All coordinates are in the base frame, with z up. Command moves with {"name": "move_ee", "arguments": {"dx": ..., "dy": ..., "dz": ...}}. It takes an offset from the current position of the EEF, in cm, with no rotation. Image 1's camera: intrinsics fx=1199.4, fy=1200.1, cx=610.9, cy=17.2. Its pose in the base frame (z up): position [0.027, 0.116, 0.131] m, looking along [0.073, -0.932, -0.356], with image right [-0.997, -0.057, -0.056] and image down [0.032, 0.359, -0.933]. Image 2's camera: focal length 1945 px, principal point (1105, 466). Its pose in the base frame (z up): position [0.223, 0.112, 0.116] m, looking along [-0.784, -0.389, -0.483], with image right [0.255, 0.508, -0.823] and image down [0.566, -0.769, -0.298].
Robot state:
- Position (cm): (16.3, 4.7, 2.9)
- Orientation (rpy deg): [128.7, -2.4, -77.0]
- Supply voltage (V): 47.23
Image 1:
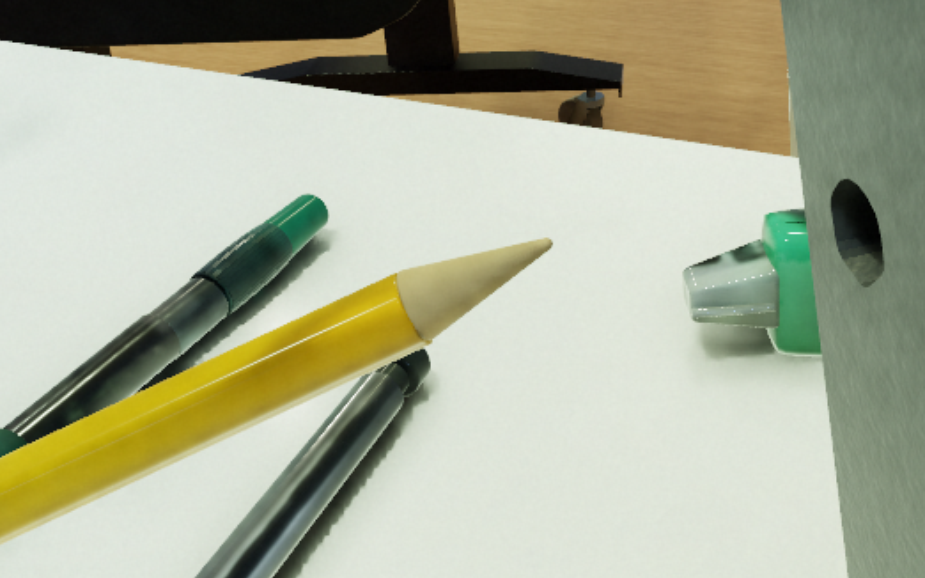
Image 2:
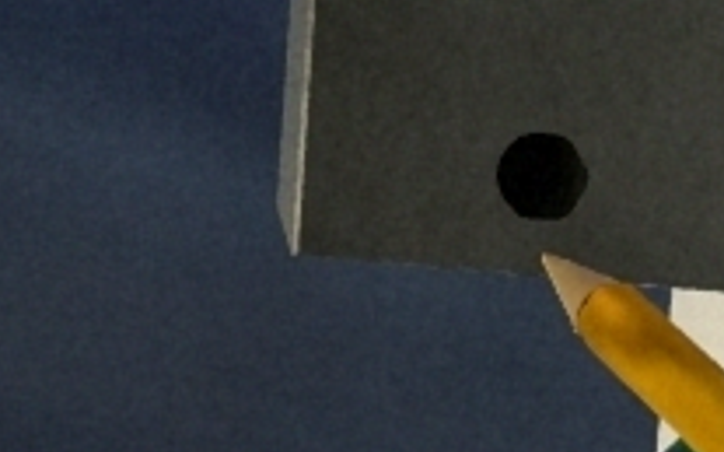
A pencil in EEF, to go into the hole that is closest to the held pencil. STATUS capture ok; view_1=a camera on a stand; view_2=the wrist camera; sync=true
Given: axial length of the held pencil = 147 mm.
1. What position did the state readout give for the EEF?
(16.3, 4.7, 2.9)
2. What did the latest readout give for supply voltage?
47.23 V
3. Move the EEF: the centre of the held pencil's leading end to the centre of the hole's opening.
{"name": "move_ee", "arguments": {"dx": -2.8, "dy": -0.4, "dz": -0.2}}
